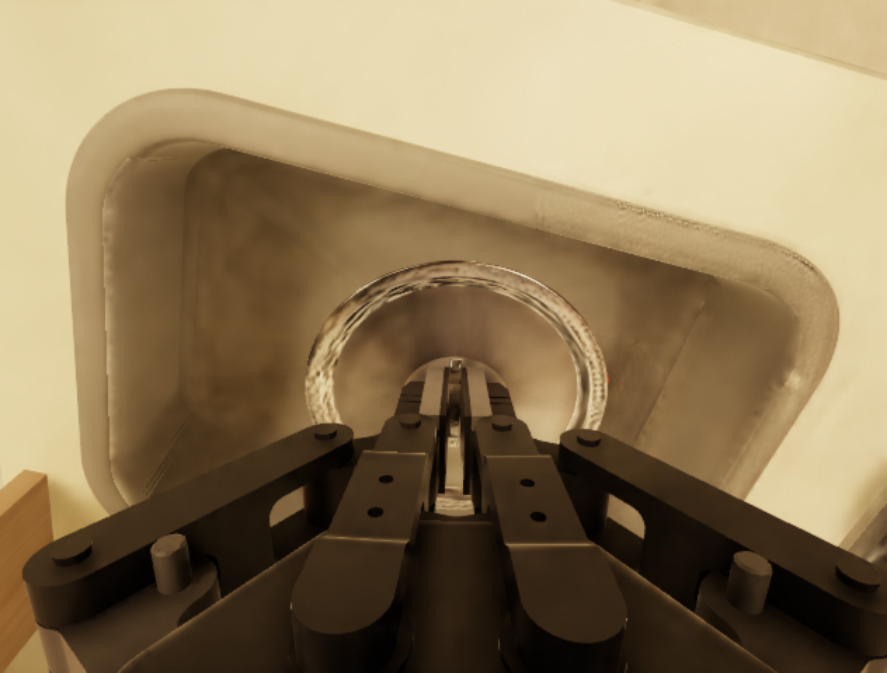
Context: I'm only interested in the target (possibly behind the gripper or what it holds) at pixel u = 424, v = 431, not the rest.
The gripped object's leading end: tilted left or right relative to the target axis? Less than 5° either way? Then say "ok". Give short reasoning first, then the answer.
Leading end at [455, 396]
10 mm back along its center line: [454, 415]
If it were straight, that would be at [454, 413]
The difference has a component of 0.1 px right
At about 3.19 px/mm, that's 0.1 / 3.19 = 0.0 mm
Its back end leans asin(0.0 / 10) = 0° that way
Final answer: ok

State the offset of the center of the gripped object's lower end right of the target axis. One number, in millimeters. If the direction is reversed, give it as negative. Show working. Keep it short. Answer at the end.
Leading end at [455, 396], target at [424, 431]
Gap along the axis ≈ 4.9 mm
Pushed straight in, it lands at [455, 389]
Its miss has a component of 28.1 px right
Scale that way ≈ 2.88 px/mm
Offset = 28.1 / 2.88 = 9.8 mm
Final answer: 9.8

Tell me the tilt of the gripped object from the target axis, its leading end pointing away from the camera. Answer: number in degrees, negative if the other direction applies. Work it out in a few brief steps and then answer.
Leading end at [455, 396]
10 mm back along its center line: [454, 415]
If it were straight, that would be at [454, 413]
The difference has a component of 1.8 px away from the camera
At about 2.69 px/mm, that's 1.8 / 2.69 = 0.7 mm
Its back end leans asin(0.7 / 10) = 4° that way, so its leading end points toward the camera
Final answer: -4

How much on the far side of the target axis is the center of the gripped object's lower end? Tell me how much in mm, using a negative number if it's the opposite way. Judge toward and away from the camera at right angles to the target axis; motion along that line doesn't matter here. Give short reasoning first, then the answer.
Leading end at [455, 396], target at [424, 431]
Gap along the axis ≈ 4.9 mm
Pushed straight in, it lands at [455, 389]
Its miss has a component of 43.9 px toward the camera
Scale that way ≈ 2.44 px/mm
Offset = 43.9 / 2.44 = 18.0 mm
Final answer: -18.0
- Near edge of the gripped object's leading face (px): [464, 278]
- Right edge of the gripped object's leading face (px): [582, 404]
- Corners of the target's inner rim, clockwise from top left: [91, 103], [846, 302], [633, 637], [106, 528]
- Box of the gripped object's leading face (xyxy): [327, 278, 584, 489]
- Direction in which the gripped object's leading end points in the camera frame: [0.04, -0.48, 0.88]
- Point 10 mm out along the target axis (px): [422, 449]
